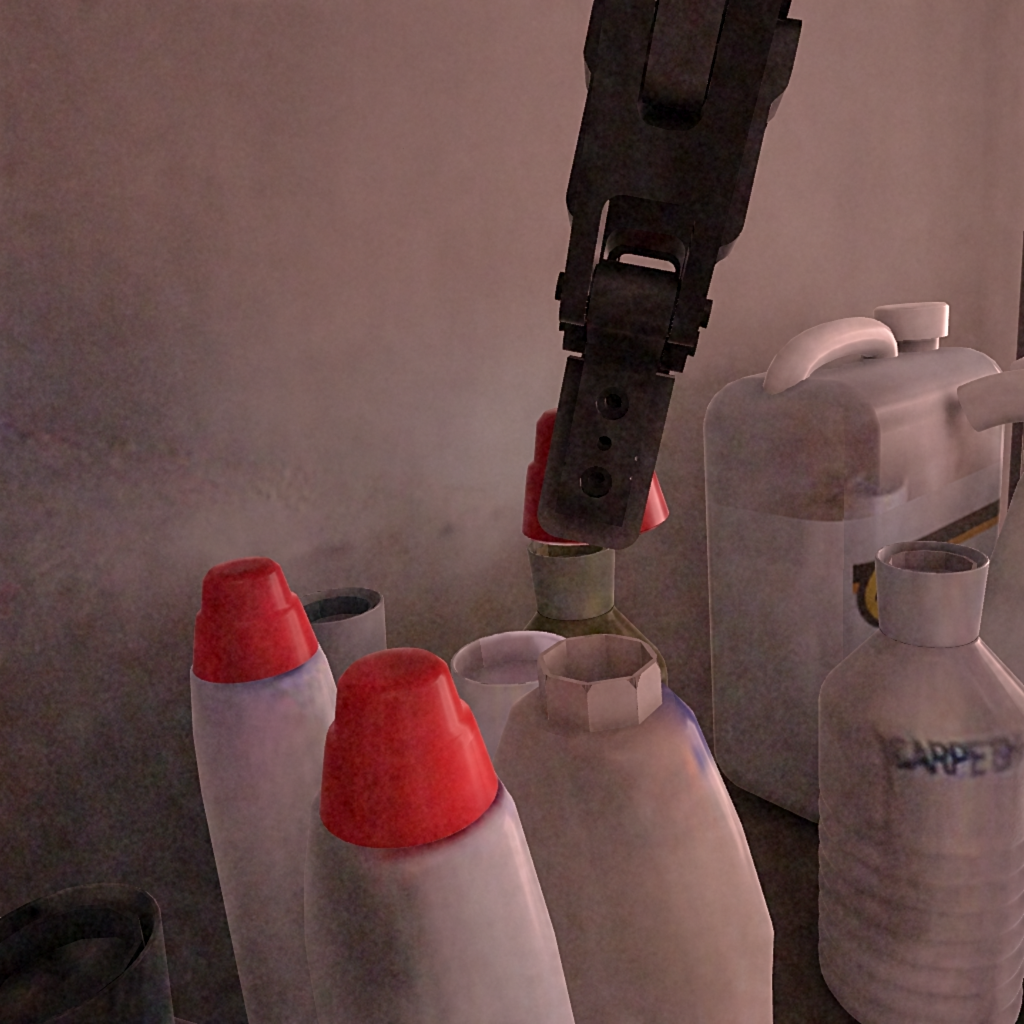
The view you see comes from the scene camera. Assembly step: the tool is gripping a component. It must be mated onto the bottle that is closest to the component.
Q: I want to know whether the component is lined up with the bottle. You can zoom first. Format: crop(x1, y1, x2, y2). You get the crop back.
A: crop(430, 450, 760, 780)
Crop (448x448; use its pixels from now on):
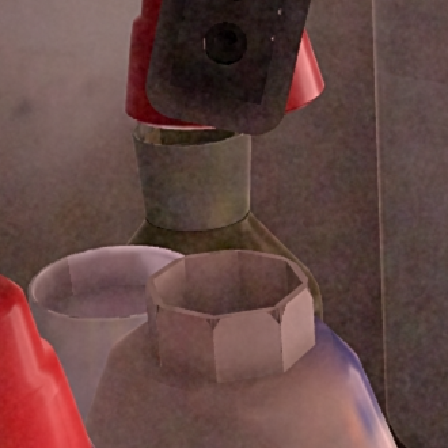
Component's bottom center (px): (224, 101)
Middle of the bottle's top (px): (226, 281)
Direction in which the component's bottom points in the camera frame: [0.14, 0.96, 0.23]
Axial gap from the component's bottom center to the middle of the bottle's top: 28 mm
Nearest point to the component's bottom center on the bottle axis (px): (215, 124)
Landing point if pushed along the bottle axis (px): (234, 249)
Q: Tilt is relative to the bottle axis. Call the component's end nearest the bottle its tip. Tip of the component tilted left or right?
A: Right
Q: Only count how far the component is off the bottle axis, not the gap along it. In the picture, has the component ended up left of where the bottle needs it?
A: No
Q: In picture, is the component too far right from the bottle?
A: Yes
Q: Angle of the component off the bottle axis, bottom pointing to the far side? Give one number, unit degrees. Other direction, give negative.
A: -1
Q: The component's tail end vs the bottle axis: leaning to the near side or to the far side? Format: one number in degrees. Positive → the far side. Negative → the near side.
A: 1
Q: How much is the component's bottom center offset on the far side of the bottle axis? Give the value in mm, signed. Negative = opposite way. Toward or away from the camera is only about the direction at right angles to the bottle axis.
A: 13
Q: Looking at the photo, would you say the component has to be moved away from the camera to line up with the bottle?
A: No
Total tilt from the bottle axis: 3°
